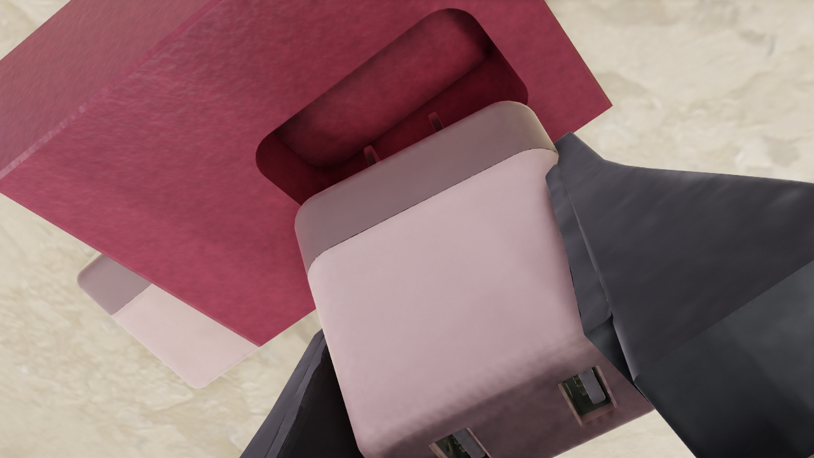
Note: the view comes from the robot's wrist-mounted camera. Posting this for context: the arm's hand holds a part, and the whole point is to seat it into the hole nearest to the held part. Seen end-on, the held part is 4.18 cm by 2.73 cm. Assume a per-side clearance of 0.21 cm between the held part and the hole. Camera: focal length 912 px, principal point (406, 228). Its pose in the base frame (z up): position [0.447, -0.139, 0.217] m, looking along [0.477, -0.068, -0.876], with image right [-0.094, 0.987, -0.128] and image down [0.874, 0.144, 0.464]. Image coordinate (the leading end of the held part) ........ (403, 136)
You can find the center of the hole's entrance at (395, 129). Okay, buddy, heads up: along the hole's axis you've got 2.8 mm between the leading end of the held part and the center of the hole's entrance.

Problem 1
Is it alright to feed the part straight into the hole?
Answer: Not yet. Twist the part 11° counterclockwise, as seen from its back end. Then push it straight in.
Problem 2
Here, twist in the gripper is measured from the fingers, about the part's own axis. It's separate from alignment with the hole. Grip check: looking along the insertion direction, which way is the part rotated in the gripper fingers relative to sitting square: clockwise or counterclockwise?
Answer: Clockwise
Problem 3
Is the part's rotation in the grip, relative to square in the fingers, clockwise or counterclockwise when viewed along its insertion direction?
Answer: Clockwise
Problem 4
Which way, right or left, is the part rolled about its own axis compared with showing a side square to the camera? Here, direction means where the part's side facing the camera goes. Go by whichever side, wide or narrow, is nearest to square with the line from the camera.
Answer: left
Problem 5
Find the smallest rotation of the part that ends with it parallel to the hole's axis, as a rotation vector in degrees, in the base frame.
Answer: [-1, 0, 0]
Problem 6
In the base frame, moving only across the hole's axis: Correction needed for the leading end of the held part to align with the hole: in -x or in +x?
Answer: +x
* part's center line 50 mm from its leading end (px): (497, 357)
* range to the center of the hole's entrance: 16.4 cm
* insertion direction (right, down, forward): [-0.28, -0.69, 0.67]
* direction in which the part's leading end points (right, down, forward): [-0.26, -0.68, 0.68]
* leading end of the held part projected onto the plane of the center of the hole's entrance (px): (398, 126)
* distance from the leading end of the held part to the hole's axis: 0.9 mm
